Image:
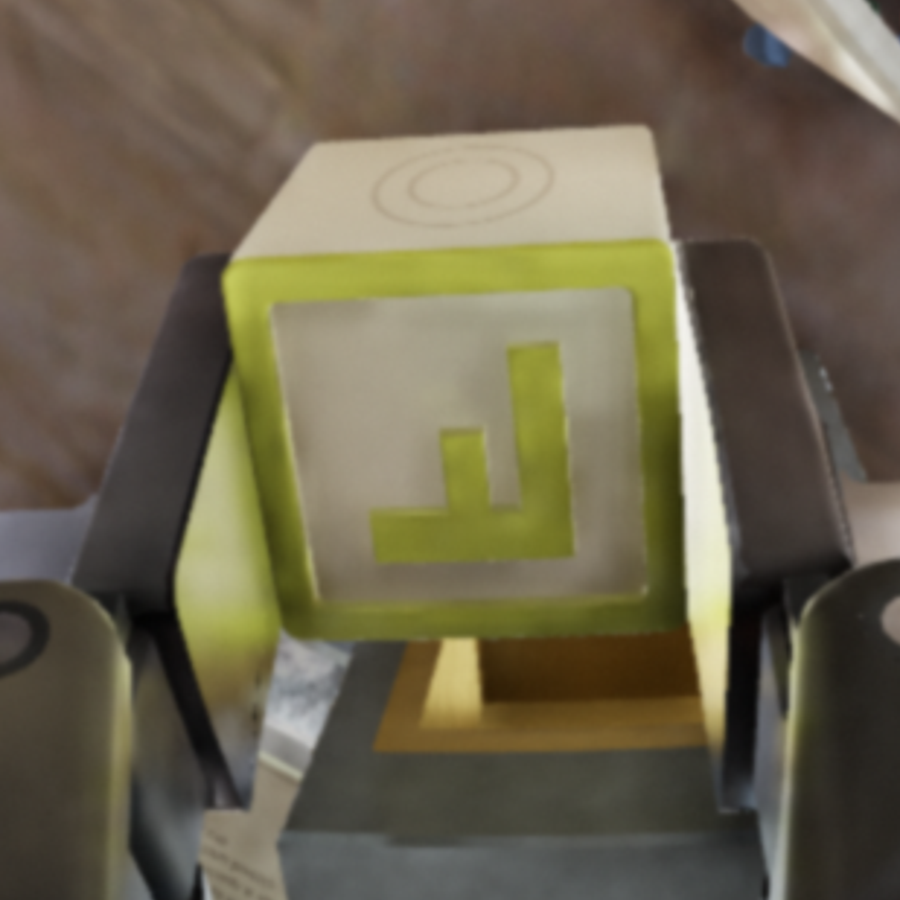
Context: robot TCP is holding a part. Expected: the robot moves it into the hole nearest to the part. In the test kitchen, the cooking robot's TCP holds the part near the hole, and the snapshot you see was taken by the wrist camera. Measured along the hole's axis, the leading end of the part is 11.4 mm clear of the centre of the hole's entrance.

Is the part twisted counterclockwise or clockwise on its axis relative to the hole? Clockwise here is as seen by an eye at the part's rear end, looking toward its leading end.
Counterclockwise

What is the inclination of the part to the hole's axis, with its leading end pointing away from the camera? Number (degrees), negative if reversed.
+6

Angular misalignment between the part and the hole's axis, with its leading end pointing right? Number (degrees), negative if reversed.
0

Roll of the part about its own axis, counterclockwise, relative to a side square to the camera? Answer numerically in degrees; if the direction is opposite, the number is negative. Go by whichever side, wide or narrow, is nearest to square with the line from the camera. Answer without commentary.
-6

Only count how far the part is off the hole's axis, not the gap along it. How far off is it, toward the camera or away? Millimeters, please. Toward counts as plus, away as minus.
+3.4 mm

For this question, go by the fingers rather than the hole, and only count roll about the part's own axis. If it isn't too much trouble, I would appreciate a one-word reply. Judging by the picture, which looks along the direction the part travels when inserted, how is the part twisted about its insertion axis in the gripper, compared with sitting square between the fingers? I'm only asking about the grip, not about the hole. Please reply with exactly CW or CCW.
CW

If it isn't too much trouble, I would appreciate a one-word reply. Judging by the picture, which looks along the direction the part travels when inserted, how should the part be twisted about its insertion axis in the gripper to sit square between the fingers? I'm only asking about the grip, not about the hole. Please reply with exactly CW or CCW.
CCW
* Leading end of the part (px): [496, 529]
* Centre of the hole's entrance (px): [619, 626]
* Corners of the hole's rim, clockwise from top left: [468, 550], [778, 538], [814, 717], [418, 728]
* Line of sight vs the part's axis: 59 deg
